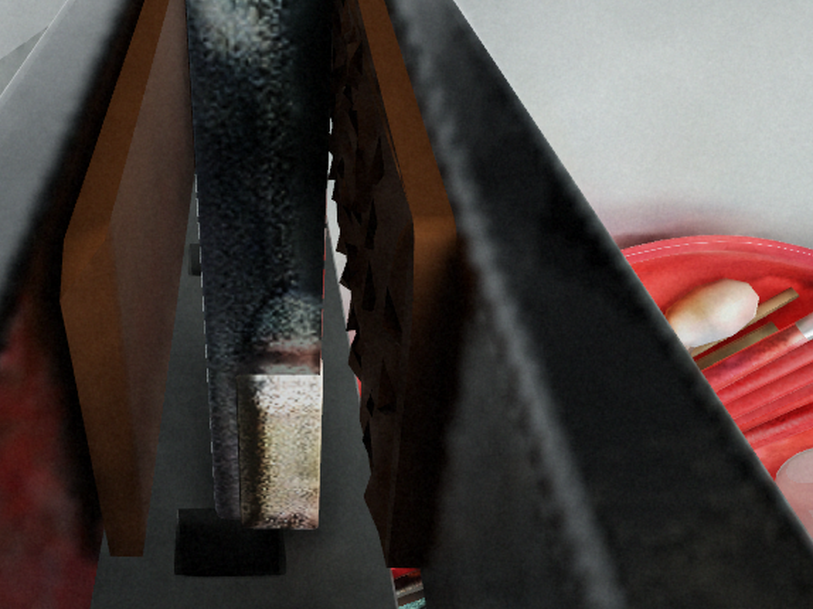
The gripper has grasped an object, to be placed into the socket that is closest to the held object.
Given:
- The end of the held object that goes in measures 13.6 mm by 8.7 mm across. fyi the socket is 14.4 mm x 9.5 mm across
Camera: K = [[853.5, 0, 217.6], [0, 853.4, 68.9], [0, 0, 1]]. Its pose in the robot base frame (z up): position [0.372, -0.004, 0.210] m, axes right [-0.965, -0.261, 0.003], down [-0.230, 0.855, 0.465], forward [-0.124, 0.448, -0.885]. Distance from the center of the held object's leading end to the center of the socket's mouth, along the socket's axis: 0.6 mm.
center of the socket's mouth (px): (229, 540)
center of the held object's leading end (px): (268, 503)
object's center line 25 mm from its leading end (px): (266, 370)
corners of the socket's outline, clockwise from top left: (176, 508), (282, 506), (287, 575), (173, 577)
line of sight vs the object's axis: 36 degrees
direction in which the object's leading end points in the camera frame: [0.03, 0.89, 0.46]
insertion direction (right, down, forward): [0.03, 0.88, 0.46]
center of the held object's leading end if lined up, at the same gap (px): (229, 537)
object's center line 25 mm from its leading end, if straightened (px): (266, 371)

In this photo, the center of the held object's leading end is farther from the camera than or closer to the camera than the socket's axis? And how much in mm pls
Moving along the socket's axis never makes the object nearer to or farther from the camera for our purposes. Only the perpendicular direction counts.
4.8 mm farther

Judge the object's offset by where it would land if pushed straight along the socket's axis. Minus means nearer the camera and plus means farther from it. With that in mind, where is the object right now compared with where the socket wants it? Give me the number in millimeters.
+4.8 mm

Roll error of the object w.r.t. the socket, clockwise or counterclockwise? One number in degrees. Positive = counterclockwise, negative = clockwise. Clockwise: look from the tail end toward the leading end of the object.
-2

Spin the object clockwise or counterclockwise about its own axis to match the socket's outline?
counterclockwise

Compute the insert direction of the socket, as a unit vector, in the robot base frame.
[-0.29, 0.96, 0.00]

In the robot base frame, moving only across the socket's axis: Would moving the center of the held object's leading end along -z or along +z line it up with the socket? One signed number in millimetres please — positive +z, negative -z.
4.8

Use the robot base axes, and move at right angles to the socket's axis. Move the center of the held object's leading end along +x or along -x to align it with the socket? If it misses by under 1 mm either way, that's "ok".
+x

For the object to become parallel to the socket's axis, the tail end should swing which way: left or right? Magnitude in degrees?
0 degrees

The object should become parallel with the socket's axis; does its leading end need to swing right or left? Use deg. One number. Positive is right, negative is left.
0

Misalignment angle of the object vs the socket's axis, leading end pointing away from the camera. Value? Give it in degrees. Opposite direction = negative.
0

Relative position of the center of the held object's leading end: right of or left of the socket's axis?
right

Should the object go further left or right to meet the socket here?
left
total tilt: 0 degrees
